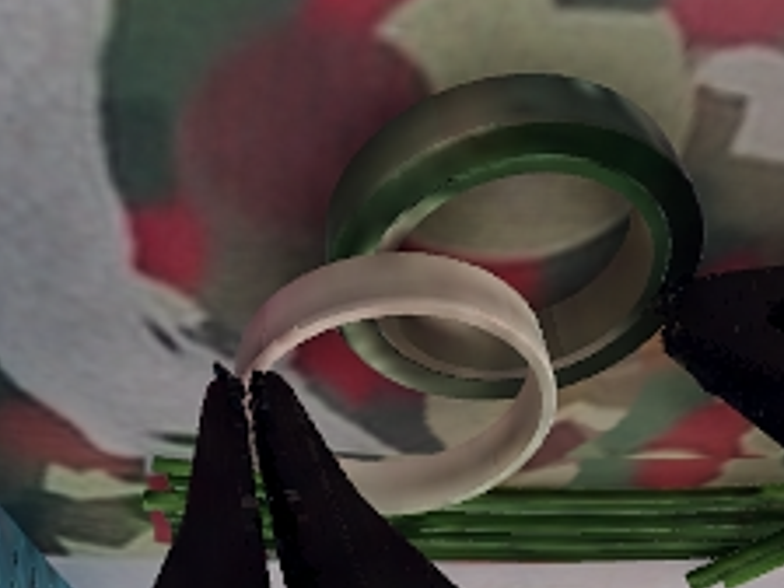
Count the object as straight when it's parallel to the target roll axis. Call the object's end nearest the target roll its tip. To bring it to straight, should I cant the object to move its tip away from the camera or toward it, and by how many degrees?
Tip toward the camera, 4°
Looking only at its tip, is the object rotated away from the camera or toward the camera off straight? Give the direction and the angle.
Away from the camera, 4°
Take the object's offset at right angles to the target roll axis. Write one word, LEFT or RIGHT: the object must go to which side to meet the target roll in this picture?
RIGHT
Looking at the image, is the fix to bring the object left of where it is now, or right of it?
The fix is to bring it right.
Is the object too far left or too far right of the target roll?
left
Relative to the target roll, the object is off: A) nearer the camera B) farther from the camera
B
